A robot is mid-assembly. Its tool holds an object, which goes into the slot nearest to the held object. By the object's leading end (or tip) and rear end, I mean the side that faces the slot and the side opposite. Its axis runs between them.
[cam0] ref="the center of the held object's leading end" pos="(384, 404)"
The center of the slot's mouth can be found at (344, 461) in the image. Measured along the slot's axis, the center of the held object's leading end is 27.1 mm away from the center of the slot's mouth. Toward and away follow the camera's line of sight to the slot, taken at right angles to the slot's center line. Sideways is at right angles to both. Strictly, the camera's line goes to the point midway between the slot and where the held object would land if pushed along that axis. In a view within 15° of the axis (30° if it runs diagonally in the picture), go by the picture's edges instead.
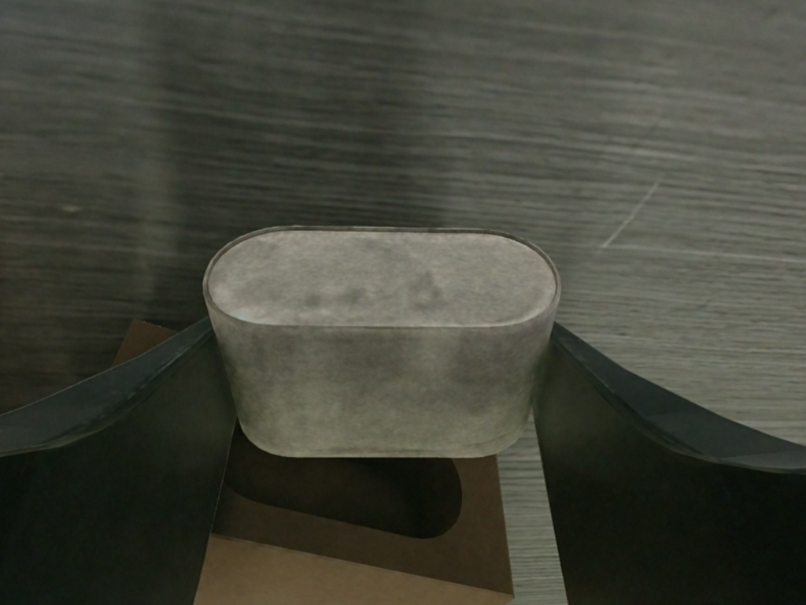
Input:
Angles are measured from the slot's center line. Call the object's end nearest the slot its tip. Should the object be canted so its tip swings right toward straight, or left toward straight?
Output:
Left
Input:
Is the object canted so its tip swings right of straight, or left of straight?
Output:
Right
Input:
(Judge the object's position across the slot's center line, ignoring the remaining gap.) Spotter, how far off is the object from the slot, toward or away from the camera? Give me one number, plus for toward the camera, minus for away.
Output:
-0.7 mm
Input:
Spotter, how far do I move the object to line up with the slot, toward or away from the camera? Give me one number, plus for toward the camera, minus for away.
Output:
+0.7 mm
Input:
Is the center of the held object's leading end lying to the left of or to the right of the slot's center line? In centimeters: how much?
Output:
0.10 cm left
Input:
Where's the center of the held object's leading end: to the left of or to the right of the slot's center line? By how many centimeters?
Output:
0.10 cm left
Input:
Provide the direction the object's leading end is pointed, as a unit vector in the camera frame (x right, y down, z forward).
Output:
[-0.01, 0.74, 0.68]
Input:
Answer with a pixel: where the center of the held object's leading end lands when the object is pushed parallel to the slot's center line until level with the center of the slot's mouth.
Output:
(343, 457)
